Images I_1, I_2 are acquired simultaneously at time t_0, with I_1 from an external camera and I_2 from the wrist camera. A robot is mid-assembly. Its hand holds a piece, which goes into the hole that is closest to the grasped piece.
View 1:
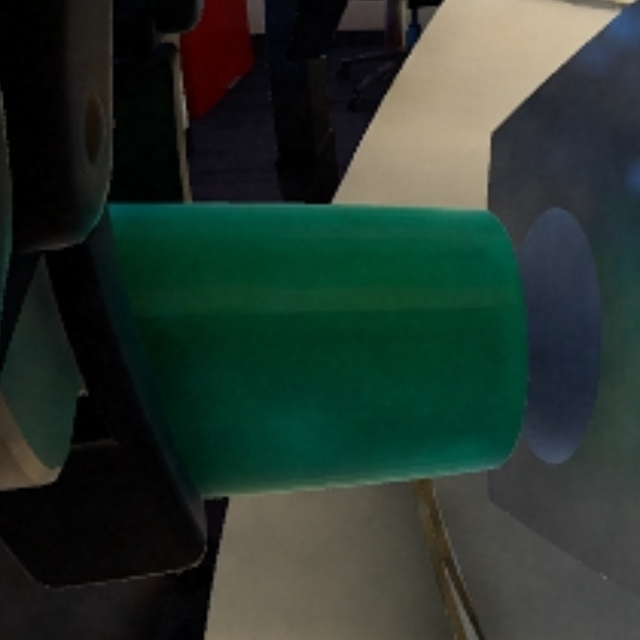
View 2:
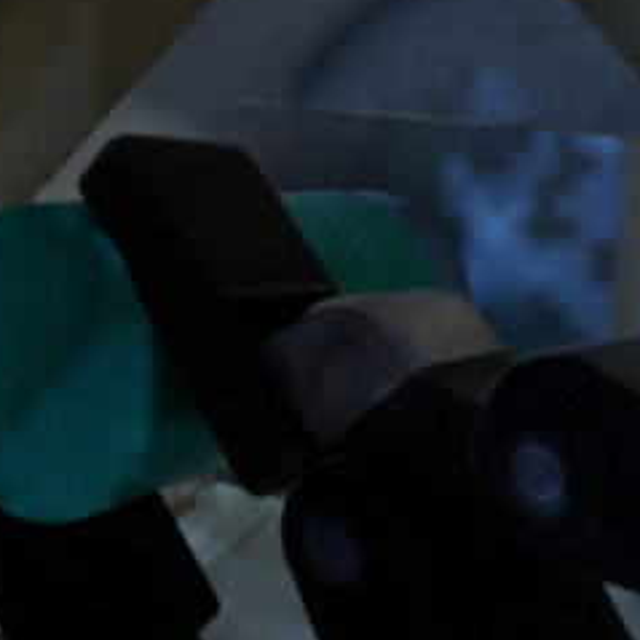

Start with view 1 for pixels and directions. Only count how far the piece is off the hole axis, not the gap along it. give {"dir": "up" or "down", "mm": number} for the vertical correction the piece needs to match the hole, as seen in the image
{"dir": "up", "mm": 1}

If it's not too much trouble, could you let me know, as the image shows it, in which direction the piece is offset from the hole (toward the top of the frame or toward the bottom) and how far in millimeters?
Toward the bottom of the frame, 1 mm

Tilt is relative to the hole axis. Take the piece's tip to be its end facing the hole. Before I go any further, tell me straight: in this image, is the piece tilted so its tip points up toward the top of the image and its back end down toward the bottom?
Yes

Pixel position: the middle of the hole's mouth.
(544, 336)

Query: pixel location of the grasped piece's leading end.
(482, 340)

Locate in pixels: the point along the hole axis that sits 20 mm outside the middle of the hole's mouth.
(389, 333)

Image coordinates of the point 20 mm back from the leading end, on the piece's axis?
(322, 346)

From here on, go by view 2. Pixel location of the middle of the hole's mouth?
(369, 298)

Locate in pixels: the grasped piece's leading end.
(341, 299)

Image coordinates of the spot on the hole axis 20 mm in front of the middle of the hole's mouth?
(304, 312)

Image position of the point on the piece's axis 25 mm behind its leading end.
(239, 321)

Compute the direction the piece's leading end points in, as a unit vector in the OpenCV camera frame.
[0.47, 0.02, 0.88]

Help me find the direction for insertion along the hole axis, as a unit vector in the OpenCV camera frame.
[0.42, 0.04, 0.91]

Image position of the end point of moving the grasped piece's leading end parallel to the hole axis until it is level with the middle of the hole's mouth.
(366, 293)

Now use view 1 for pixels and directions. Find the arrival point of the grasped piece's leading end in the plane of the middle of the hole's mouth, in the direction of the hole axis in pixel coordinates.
(542, 341)
